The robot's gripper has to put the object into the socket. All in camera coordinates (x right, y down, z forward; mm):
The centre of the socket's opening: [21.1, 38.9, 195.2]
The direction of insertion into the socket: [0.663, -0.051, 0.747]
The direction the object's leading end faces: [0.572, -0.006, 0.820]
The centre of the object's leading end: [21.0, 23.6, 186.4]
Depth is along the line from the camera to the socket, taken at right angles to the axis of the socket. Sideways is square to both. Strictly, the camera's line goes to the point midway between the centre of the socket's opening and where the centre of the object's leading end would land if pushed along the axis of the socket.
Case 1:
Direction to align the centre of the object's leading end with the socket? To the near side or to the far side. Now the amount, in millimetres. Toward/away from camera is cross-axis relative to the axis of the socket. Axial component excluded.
far side, 10.6 mm
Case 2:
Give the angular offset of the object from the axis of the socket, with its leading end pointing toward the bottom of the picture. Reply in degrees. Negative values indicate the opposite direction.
0
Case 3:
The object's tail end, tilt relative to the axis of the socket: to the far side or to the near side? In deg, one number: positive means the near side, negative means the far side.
7
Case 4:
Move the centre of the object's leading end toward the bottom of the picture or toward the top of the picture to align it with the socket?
down
